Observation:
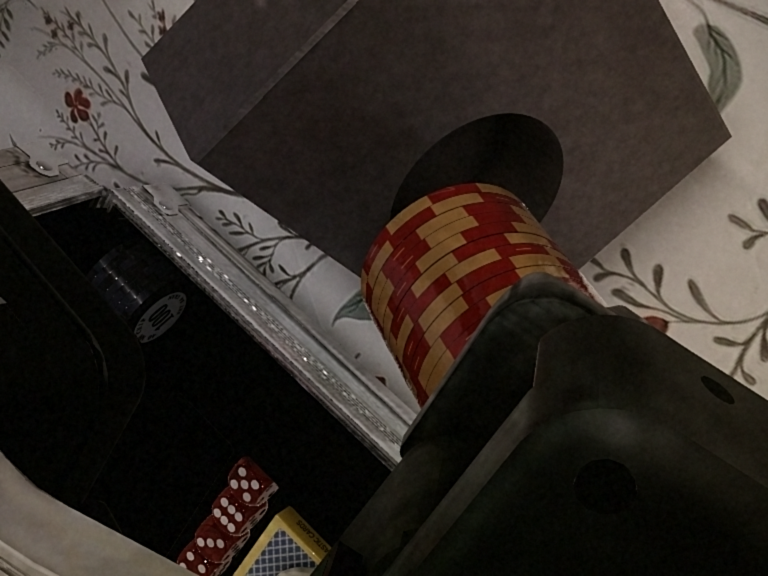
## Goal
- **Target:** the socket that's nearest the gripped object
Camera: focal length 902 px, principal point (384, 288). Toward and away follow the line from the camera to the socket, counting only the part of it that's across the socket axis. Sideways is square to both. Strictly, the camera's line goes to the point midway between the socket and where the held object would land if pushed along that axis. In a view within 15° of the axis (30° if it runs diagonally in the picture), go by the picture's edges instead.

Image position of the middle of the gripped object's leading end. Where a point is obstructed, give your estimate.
(448, 262)
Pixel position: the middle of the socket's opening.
(478, 199)
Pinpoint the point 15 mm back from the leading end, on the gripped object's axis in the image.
(478, 307)
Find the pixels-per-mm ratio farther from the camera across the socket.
2.9
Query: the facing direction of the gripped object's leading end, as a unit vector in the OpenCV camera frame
[-0.35, -0.62, 0.70]
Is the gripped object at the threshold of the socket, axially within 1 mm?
no
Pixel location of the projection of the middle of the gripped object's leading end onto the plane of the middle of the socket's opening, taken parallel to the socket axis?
(413, 214)
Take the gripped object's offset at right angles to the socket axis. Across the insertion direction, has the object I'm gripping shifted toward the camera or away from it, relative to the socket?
It has shifted toward the camera.
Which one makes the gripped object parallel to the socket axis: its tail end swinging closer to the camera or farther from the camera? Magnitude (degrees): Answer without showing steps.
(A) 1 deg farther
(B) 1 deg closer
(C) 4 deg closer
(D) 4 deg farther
D
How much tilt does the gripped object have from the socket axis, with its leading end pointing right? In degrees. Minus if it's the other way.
1
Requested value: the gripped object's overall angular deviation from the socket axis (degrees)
4 deg
